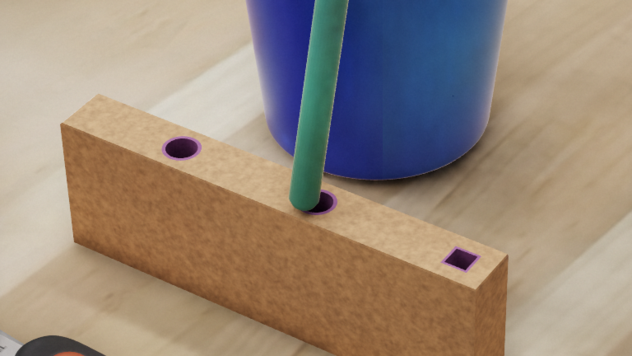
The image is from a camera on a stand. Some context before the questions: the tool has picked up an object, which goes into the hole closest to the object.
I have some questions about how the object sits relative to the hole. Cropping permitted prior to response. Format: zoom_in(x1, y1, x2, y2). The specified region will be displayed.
zoom_in(230, 110, 360, 240)
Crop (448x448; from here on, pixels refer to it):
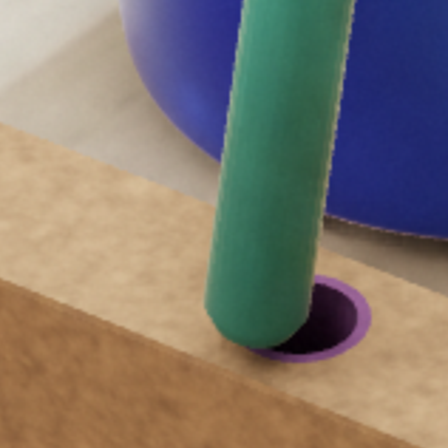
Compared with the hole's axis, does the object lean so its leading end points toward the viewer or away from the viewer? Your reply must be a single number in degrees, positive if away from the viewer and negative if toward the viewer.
-3
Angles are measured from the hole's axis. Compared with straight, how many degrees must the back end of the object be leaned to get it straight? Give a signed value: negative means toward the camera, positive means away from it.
-3°
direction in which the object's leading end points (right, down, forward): [-0.12, 0.81, 0.57]
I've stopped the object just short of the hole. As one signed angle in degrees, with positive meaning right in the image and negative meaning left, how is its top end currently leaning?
8°
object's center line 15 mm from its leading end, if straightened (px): (247, 152)
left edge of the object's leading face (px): (201, 320)
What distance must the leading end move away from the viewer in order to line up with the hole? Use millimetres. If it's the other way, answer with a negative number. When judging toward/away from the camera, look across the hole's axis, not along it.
+1.8
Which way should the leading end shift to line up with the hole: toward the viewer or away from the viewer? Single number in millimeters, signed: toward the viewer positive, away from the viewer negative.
-1.8
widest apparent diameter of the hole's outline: 116 px
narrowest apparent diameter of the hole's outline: 72 px
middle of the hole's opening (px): (299, 317)
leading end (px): (253, 324)
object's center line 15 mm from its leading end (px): (278, 146)
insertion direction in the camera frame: [0.02, 0.79, 0.62]
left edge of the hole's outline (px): (241, 319)
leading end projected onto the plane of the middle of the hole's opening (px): (253, 335)
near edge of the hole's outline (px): (301, 354)
